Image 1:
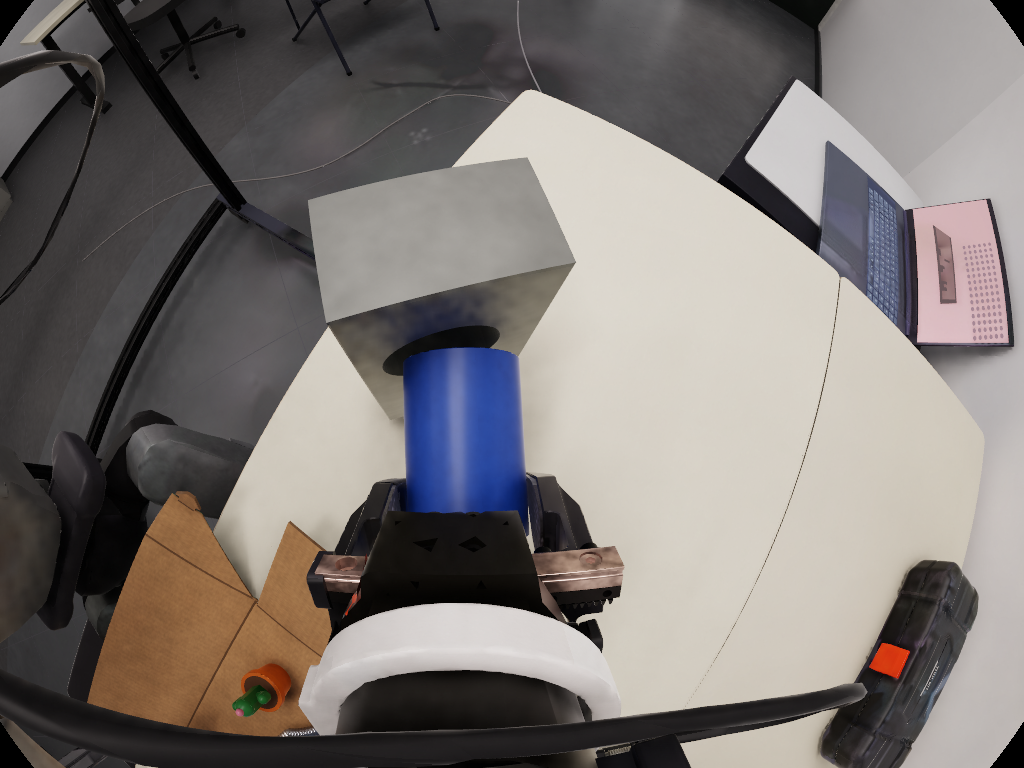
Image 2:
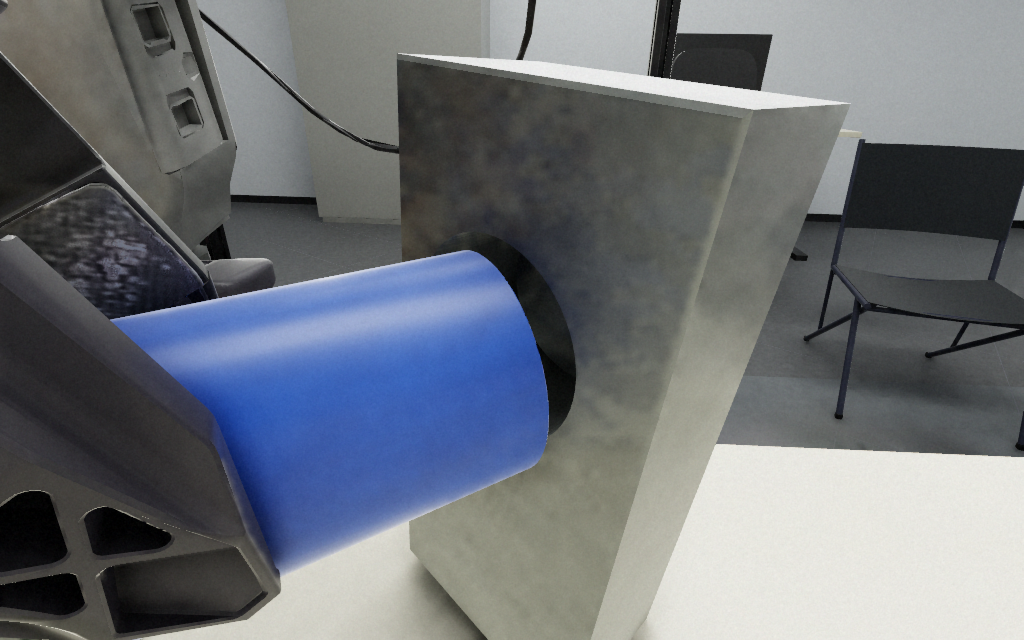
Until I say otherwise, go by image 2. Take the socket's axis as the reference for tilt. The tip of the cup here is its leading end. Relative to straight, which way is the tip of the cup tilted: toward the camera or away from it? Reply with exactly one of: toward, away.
toward
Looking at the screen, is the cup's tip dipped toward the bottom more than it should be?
Yes
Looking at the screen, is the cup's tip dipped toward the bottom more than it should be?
Yes
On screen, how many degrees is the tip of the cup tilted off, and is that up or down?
7.4°, down
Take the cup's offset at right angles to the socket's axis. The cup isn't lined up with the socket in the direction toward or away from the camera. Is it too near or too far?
Too near
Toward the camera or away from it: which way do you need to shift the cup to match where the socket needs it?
Away
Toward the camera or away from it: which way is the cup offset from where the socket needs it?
Toward
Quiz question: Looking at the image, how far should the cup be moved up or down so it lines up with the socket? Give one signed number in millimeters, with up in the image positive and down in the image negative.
+4 mm
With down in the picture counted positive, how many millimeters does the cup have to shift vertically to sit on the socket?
-4 mm
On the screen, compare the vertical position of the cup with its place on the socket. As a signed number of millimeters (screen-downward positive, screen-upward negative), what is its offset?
+4 mm
